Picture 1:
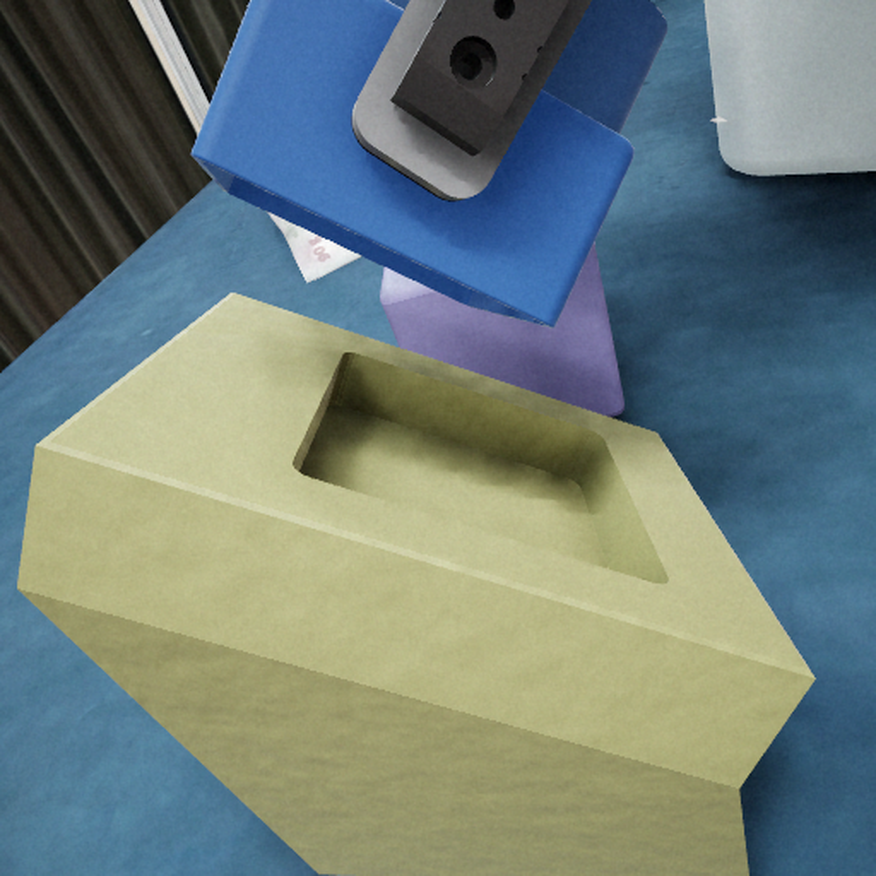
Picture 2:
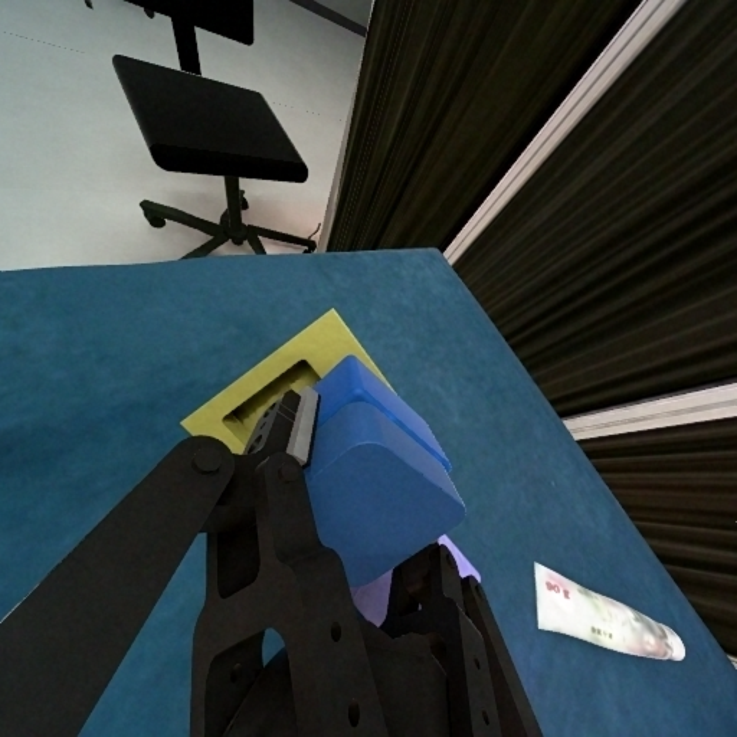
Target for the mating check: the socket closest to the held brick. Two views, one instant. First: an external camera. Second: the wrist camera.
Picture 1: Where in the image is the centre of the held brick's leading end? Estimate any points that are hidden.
[365, 250]
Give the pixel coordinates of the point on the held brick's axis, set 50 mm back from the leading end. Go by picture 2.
[361, 522]
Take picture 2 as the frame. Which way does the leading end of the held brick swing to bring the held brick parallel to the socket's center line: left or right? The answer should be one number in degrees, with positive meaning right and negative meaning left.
7
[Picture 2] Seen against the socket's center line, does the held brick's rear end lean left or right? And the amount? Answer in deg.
Right, 7 deg
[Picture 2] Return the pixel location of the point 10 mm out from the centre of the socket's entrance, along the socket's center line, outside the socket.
[292, 434]
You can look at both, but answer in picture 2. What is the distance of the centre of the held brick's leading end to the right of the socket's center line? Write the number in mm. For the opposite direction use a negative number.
30.4
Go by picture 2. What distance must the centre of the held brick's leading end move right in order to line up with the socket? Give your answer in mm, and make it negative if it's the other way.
-30.4
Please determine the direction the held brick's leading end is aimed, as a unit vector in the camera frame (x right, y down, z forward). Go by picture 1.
[-0.41, 0.90, 0.13]
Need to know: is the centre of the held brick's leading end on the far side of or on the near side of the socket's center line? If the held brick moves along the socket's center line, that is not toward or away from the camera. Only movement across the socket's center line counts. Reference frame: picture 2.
Near side
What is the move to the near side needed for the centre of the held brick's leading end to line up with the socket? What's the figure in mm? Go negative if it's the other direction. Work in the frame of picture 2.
-18.4
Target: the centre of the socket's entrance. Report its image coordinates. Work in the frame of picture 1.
[480, 447]
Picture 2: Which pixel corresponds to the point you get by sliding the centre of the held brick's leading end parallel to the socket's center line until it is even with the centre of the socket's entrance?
[348, 410]
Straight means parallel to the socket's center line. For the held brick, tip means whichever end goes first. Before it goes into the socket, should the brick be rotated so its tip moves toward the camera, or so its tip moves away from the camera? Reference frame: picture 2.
It should be rotated so its tip moves away from the camera.
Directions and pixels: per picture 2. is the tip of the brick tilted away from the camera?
no
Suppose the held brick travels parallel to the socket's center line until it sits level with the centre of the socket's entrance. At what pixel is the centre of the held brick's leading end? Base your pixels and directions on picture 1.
[328, 377]
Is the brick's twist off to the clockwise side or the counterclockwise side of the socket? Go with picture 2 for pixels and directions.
counterclockwise
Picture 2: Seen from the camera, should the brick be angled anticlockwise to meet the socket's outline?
No
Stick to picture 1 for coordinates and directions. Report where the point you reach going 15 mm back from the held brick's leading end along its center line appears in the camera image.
[396, 178]
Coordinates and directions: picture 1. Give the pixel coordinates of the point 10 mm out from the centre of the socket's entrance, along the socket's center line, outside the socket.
[497, 404]
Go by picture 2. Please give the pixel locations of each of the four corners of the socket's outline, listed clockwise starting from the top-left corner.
[219, 419], [304, 356], [367, 435], [288, 491]
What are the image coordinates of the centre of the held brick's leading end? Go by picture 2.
[349, 429]
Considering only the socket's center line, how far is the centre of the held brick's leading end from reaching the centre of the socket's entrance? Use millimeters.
27.7 mm
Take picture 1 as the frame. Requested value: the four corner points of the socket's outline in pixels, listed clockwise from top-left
[345, 349], [601, 433], [674, 589], [287, 470]
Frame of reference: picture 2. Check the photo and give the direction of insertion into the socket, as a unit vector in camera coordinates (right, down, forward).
[-0.10, -0.18, 0.98]
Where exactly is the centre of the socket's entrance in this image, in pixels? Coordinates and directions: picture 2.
[296, 427]
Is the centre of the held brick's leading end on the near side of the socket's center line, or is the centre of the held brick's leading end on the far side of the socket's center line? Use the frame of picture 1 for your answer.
Far side
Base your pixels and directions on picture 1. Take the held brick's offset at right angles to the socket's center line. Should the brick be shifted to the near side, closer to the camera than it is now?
Yes
